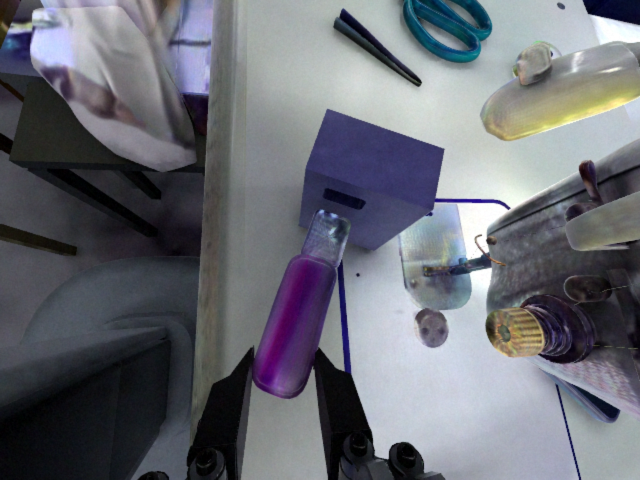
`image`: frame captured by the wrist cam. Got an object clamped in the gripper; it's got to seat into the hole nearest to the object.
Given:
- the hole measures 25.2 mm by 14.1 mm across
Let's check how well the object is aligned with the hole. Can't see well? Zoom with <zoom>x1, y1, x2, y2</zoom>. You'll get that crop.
<zoom>220, 110, 460, 350</zoom>
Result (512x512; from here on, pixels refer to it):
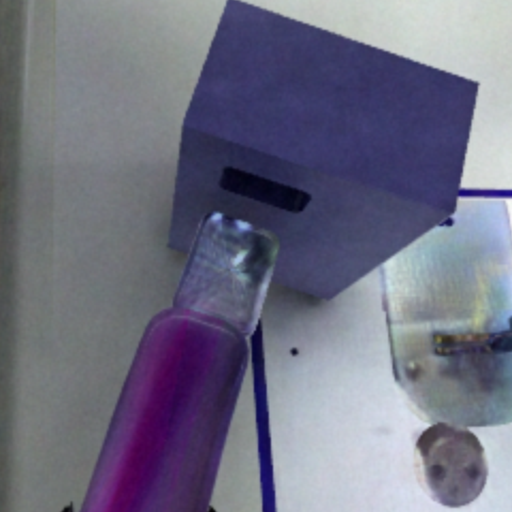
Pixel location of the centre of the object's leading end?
(241, 227)
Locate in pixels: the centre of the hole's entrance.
(263, 190)
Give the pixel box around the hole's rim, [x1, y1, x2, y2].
[216, 164, 314, 214]
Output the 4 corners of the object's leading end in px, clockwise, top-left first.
(209, 206), (282, 231), (271, 247), (203, 222)
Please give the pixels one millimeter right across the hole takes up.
3.6
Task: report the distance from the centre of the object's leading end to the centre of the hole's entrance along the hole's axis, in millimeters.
7.8
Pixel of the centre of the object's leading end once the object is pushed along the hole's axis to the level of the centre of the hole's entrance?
(249, 203)
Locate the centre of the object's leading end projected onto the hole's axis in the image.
(255, 215)
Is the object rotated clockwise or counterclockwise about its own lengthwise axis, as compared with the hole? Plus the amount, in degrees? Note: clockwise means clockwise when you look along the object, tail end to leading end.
1 deg clockwise
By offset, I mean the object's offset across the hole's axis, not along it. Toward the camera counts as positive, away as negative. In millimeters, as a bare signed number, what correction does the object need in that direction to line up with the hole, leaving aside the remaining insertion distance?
10.6
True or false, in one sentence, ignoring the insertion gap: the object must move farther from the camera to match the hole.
False, it must not move farther from the camera.
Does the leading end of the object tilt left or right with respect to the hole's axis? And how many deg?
1 deg right
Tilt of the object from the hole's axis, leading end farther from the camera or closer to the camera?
farther
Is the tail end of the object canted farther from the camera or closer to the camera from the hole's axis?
closer
